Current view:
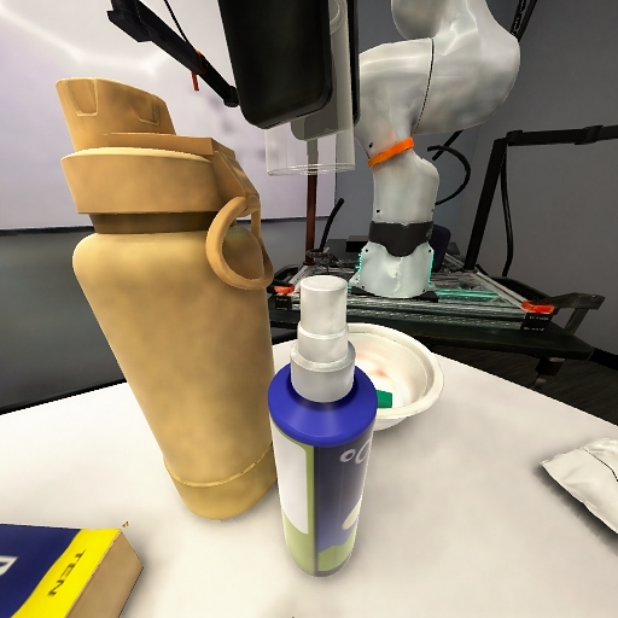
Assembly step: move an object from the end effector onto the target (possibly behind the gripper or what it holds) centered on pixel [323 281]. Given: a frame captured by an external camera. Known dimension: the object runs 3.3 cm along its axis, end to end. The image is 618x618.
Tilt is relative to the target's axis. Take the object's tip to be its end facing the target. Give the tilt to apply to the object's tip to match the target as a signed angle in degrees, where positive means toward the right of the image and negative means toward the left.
-2°
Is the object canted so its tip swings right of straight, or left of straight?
Right
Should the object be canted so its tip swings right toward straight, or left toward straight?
Left
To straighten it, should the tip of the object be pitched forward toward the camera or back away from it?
The tip should be pitched forward toward the camera.
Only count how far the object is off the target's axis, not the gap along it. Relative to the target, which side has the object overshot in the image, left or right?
Left
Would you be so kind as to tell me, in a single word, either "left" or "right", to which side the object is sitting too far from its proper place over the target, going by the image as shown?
left
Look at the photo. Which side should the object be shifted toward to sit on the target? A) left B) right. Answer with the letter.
B
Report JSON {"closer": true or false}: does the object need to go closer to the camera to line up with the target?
{"closer": true}
